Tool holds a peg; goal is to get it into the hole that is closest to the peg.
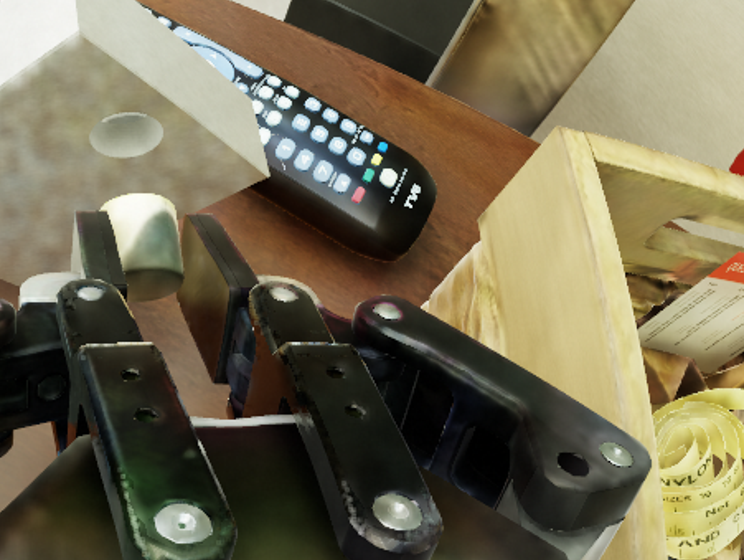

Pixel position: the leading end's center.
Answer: (135, 211)
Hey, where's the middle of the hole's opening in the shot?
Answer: (126, 135)
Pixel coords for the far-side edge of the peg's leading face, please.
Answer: (138, 230)
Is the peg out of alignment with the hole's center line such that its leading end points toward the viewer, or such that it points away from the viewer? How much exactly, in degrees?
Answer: 1.3° toward
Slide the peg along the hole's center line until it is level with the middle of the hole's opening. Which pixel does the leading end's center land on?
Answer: (124, 120)
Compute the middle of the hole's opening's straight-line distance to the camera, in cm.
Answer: 20.4 cm
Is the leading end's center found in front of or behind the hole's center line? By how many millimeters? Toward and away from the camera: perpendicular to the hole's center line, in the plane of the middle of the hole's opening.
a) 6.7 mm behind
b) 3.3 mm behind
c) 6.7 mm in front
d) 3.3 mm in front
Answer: c
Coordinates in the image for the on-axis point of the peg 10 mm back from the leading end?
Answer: (140, 249)
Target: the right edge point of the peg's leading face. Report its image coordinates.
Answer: (175, 207)
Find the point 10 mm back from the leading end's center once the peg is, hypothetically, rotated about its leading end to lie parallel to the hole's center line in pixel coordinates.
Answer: (140, 248)
